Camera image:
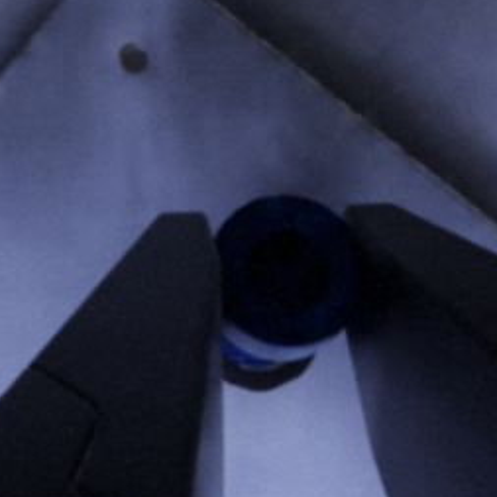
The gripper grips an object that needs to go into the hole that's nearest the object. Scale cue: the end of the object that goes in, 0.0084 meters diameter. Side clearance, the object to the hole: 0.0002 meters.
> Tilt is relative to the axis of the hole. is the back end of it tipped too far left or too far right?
right

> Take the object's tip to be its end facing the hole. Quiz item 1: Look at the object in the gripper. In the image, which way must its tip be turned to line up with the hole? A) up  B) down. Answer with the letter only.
A

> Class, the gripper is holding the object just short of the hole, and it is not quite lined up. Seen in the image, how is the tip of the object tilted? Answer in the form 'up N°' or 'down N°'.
down 11°
